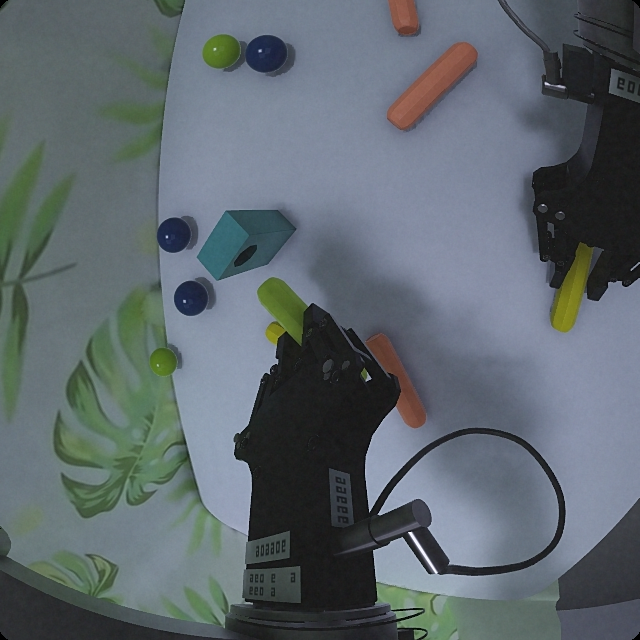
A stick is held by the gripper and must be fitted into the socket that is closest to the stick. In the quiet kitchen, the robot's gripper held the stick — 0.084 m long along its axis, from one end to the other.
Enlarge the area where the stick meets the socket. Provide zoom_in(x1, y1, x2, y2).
zoom_in(200, 210, 320, 330)
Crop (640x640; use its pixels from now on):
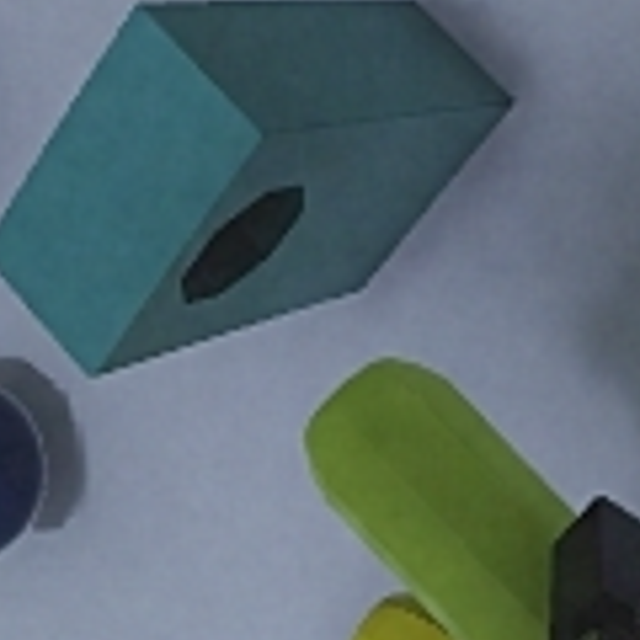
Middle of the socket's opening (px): (243, 244)
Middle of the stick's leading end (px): (345, 398)
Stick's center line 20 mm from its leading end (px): (463, 522)
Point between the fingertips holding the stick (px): (563, 611)
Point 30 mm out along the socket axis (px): (402, 416)
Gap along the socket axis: 26 mm
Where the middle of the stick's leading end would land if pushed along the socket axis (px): (204, 244)
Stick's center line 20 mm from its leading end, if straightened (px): (462, 523)
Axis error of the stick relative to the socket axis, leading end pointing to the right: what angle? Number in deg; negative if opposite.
-1
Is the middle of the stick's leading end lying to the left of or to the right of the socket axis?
Left
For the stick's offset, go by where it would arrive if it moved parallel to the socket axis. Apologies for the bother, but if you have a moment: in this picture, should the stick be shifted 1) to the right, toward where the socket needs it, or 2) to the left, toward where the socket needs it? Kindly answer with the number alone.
1
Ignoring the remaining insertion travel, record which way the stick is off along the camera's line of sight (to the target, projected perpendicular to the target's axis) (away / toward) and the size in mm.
Toward, 10 mm
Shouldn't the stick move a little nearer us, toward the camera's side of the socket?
No
